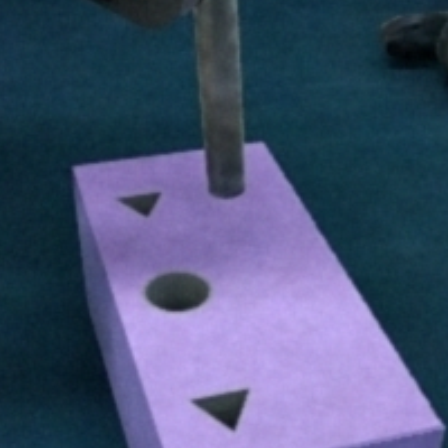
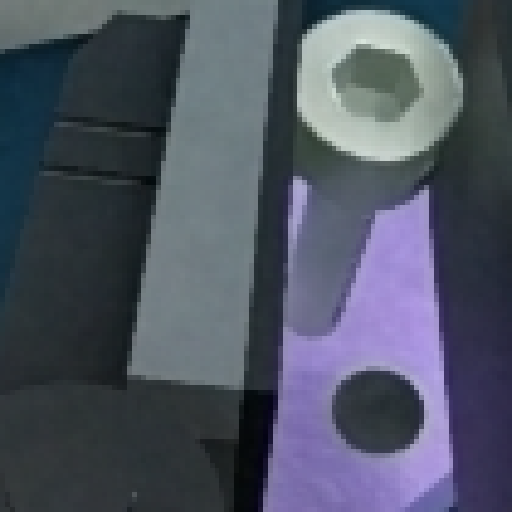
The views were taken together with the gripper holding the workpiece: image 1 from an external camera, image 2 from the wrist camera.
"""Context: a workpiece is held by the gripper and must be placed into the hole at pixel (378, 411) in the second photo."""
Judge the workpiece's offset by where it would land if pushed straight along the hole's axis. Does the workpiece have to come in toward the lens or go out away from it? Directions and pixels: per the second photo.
in
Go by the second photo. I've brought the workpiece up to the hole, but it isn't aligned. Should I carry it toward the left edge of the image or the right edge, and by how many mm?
The right edge, 9.2 mm
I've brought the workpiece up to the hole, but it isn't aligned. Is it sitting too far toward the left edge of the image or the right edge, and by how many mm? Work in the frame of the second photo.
The left edge, 9.2 mm
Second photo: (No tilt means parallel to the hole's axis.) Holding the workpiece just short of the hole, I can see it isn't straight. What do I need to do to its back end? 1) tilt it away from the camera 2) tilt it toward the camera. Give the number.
1
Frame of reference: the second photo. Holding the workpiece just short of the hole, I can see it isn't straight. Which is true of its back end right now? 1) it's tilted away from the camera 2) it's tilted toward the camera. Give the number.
2
